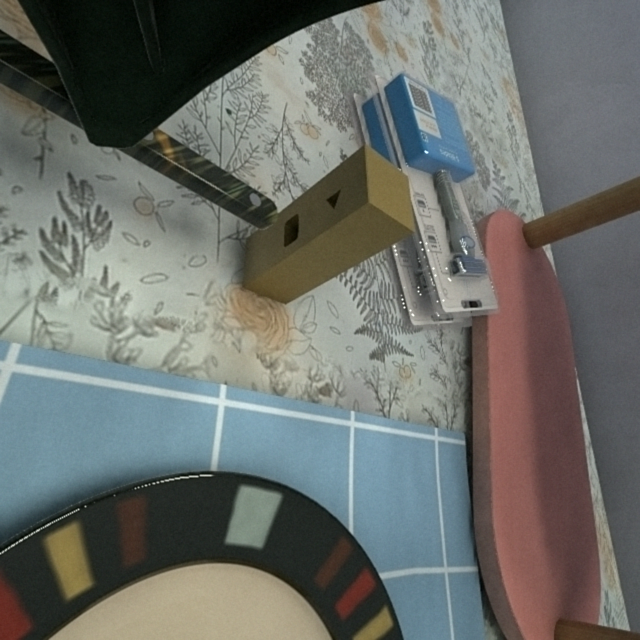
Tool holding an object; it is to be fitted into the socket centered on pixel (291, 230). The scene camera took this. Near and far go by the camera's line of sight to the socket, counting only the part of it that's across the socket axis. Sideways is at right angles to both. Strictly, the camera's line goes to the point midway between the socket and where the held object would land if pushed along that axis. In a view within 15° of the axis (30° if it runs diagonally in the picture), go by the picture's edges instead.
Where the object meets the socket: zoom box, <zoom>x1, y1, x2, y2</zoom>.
<zoom>170, 100, 390, 320</zoom>
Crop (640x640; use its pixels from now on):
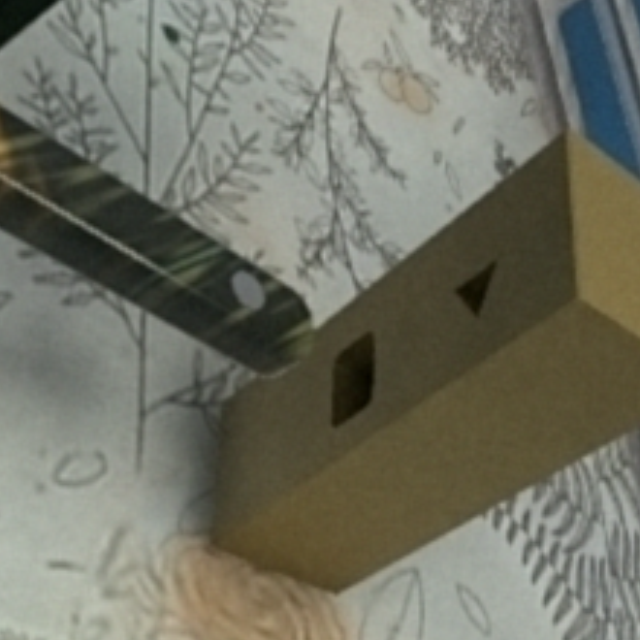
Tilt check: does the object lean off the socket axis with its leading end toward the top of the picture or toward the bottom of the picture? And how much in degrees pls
3° down
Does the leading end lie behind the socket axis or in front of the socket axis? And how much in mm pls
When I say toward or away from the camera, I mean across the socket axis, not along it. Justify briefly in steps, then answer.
Leading end at (298, 345), socket at (352, 379)
Gap along the axis ≈ 16.8 mm
Pushed straight in, it lands at (387, 392)
Its miss has a component of 36.9 px toward the viewer
Scale that way ≈ 3.25 px/mm
Offset = 36.9 / 3.25 = 11.4 mm
Answer: 11.4 mm in front
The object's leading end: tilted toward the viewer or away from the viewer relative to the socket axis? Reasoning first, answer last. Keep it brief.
Leading end at (298, 345)
30 mm back along its center line: (125, 242)
If it were straight, that would be at (113, 248)
The difference has a component of 7.0 px toward the viewer
At about 2.57 px/mm, that's 7.0 / 2.57 = 2.7 mm
Its tail end leans asin(2.7 / 30) = 5° that way, so its leading end points away from the viewer
Answer: Away
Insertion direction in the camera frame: [0.74, 0.28, 0.61]
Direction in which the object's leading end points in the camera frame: [0.67, 0.29, 0.68]
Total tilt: 6°
